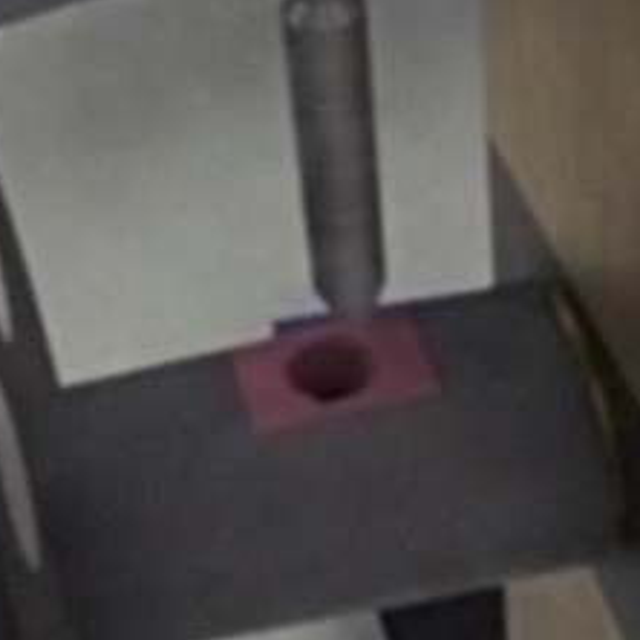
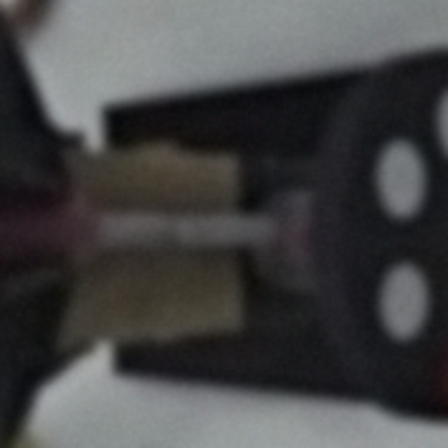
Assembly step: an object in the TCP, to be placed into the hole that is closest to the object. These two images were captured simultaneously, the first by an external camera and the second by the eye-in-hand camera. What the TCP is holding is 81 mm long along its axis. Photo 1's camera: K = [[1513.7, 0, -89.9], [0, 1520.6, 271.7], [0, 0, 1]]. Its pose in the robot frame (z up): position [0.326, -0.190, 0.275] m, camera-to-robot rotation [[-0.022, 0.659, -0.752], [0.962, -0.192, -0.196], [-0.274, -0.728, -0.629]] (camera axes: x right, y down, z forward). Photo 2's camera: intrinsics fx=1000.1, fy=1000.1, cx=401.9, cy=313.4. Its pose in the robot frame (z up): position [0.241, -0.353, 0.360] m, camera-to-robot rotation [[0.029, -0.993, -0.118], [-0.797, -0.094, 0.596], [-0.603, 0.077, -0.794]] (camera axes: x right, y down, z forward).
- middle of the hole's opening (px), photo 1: (330, 367)
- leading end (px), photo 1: (351, 310)
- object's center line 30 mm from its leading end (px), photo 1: (323, 11)
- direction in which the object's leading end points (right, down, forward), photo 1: [0.25, 0.73, 0.64]
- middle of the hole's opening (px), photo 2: (310, 241)
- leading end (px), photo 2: (277, 230)
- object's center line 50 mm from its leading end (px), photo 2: (104, 230)
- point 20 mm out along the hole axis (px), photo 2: (252, 243)
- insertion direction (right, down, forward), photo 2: [0.60, -0.08, 0.79]
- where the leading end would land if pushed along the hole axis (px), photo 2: (303, 229)
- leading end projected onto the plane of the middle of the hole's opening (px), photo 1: (361, 386)

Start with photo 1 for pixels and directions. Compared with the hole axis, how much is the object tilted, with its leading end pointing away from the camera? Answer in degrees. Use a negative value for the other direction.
0

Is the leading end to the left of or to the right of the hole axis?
right

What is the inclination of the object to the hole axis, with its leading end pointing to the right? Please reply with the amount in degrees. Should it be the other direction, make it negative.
-1

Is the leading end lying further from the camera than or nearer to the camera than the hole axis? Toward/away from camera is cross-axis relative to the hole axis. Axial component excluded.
nearer

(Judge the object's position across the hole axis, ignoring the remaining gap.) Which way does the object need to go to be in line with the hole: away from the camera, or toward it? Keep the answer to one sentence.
It needs to go away from the camera.

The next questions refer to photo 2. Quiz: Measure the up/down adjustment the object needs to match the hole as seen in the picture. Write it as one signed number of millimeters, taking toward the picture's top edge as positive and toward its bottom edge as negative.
-3 mm

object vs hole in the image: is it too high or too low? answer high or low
high

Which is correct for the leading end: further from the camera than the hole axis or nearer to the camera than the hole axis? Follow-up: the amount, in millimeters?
further, 2 mm

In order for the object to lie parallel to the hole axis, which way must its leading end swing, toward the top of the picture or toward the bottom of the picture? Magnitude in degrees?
up, 1°
